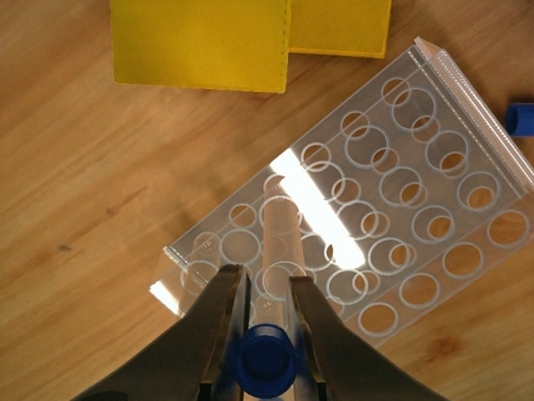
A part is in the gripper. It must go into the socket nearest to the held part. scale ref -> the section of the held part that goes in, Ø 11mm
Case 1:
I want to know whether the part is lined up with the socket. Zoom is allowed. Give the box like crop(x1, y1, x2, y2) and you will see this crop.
crop(170, 191, 380, 401)
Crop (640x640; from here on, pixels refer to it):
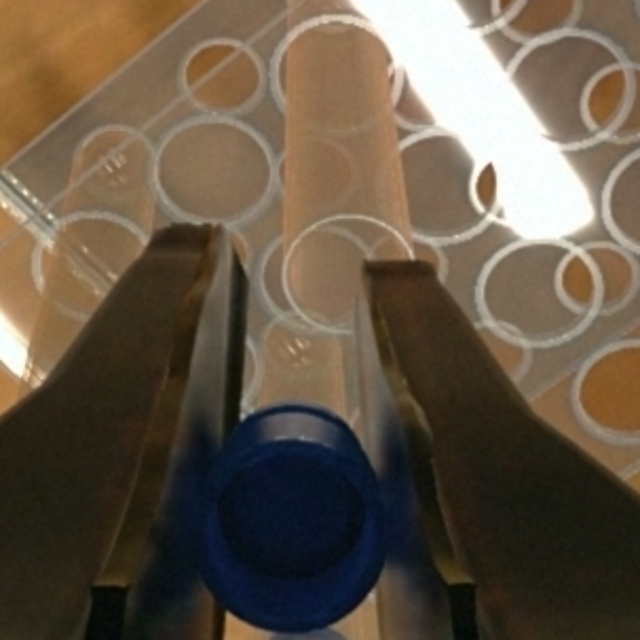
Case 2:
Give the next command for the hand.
Swing the part's back end 21° away from the viewer, pivoting on its leading end. Move the part 4.8 mm to the right. Then slide it straight in.
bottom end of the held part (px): (293, 468)
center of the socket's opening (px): (349, 274)
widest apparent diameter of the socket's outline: 126 px
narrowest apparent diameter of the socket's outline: 110 px
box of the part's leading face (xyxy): [220, 395, 366, 540]
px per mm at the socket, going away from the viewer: 9.8
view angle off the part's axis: 15°
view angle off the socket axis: 30°
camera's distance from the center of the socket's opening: 16.1 cm
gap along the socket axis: 28.3 mm
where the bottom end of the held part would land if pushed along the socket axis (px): (295, 276)
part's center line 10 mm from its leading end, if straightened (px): (292, 555)
